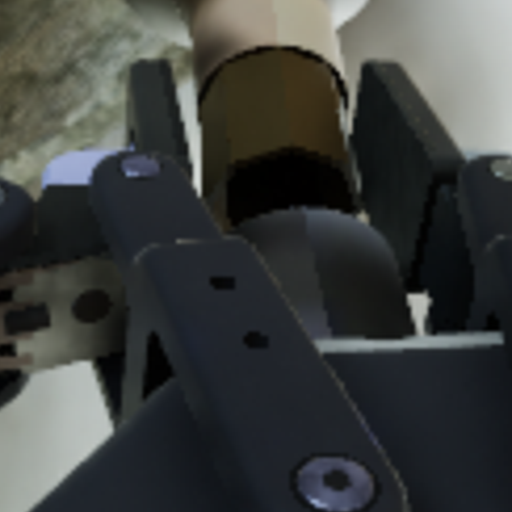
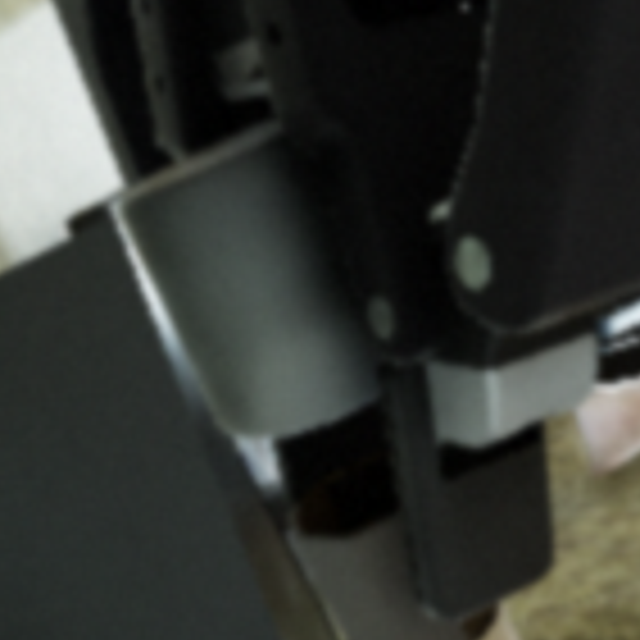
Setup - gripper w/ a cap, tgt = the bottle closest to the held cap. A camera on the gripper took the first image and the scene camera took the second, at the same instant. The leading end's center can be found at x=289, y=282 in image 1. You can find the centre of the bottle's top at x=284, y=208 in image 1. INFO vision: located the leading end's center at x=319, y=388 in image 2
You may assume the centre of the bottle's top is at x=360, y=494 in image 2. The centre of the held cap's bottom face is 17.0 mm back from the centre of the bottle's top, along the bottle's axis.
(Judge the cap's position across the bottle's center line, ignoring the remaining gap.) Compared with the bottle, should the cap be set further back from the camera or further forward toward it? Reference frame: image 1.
Further back

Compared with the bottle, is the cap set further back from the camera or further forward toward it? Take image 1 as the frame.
Further forward

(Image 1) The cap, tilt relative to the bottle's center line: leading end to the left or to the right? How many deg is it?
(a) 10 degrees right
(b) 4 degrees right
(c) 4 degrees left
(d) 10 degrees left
c
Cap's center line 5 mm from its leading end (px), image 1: x=294, y=307
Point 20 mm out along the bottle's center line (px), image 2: x=305, y=374
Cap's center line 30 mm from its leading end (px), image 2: x=234, y=172
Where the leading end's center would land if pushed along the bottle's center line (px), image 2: x=365, y=488
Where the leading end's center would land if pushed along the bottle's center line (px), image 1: x=281, y=201
